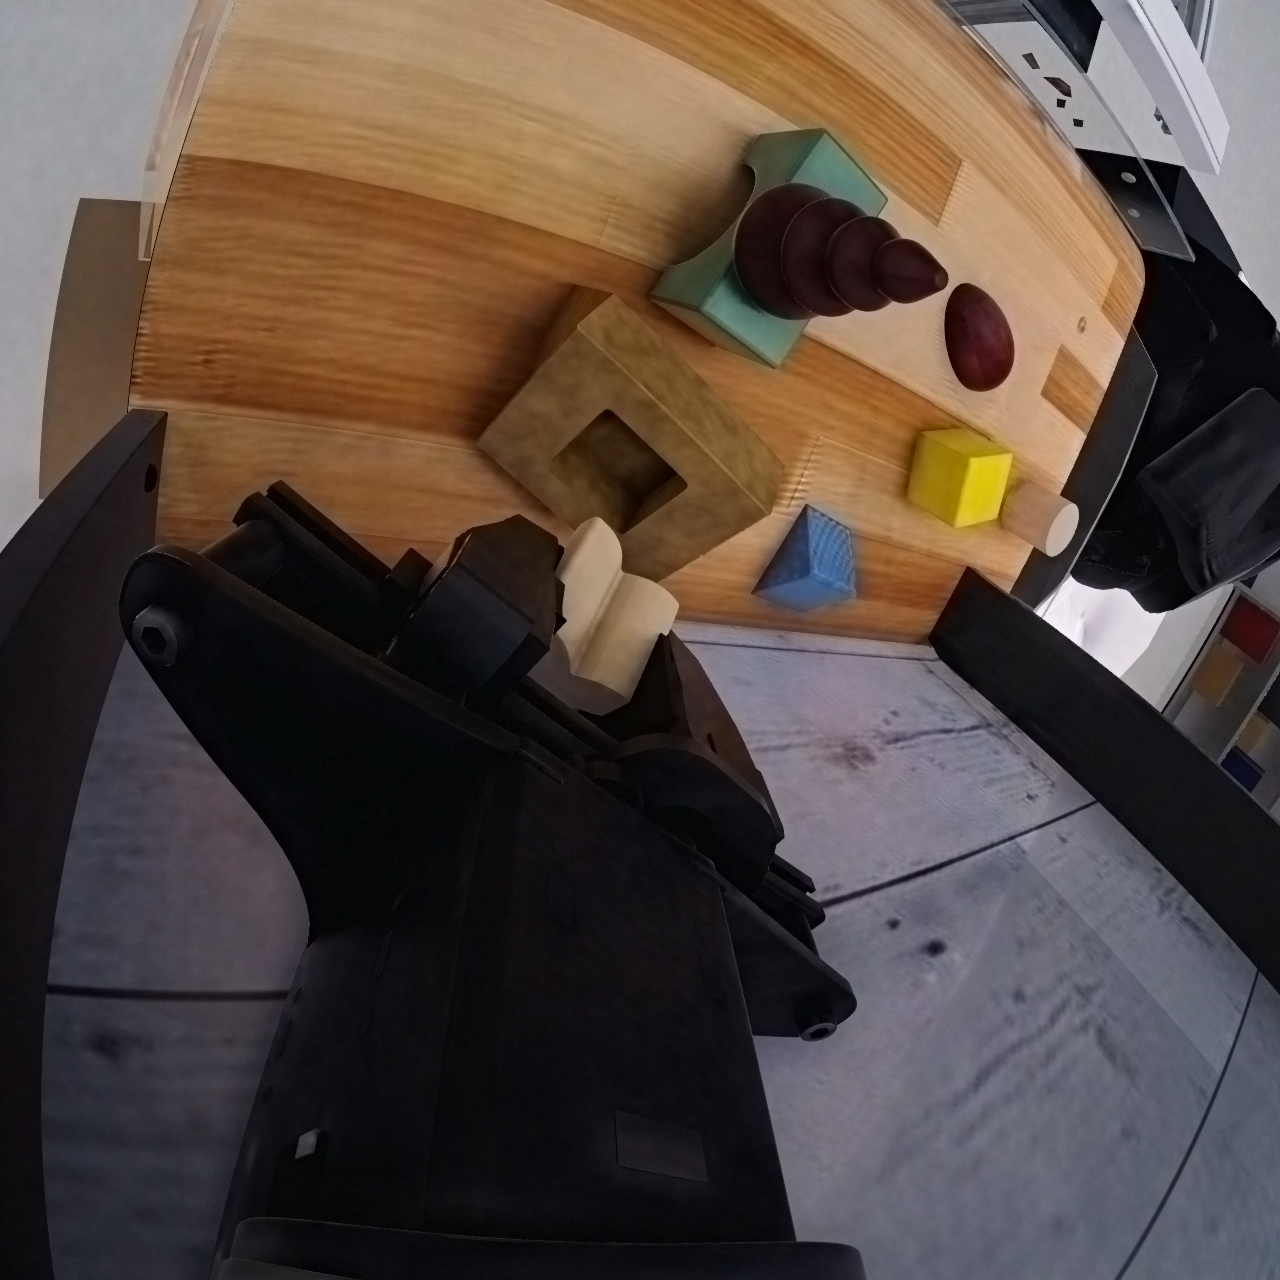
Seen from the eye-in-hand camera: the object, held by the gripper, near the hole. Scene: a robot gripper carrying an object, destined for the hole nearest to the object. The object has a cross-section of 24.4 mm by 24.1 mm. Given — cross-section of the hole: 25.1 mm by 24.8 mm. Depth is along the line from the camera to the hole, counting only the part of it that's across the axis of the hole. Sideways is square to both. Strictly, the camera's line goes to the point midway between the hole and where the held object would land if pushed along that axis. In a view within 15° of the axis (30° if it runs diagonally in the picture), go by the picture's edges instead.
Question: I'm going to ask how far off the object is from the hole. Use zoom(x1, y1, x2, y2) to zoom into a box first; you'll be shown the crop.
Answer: zoom(460, 390, 900, 830)
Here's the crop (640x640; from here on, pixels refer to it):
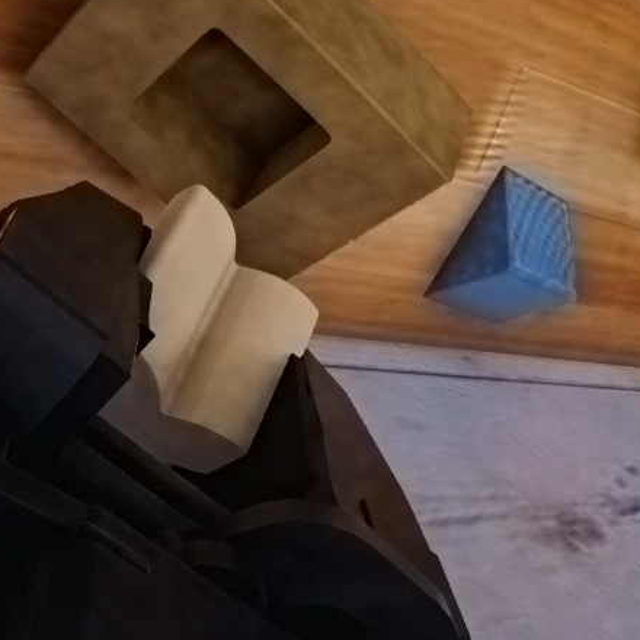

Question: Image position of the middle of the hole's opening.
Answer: [225, 124]

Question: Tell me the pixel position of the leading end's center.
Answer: [199, 279]

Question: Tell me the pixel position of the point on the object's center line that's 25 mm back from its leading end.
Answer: [124, 423]

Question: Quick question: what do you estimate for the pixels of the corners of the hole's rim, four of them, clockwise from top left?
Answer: [122, 111], [214, 23], [335, 139], [234, 212]

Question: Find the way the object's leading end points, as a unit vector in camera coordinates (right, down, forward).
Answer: [0.31, -0.72, 0.62]

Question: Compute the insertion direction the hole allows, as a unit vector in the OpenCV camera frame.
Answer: [0.32, -0.71, 0.63]

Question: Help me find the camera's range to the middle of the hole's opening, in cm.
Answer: 15.0 cm

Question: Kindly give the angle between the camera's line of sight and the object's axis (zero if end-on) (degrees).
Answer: 48.8°

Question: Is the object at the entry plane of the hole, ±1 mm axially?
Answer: No

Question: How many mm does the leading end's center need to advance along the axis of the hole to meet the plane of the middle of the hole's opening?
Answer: 31.2 mm

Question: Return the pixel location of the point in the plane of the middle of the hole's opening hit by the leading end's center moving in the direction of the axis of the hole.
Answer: [272, 147]

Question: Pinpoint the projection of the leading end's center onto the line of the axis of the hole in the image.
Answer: [144, 251]

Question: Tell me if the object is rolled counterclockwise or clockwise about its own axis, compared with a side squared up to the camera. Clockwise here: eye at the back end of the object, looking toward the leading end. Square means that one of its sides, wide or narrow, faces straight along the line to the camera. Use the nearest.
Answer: Clockwise

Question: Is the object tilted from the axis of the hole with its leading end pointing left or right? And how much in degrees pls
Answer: Left, 0.7°

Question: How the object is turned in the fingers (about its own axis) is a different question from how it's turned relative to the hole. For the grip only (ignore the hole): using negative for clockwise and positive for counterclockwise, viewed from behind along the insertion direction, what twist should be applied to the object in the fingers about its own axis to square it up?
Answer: 8.0°

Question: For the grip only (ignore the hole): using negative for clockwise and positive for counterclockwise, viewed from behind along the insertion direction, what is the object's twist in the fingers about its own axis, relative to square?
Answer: -8.0°

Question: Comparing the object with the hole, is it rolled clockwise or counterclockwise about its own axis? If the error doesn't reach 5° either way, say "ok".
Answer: Clockwise

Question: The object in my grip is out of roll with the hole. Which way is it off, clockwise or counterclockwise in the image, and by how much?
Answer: Clockwise, by 7.5°.
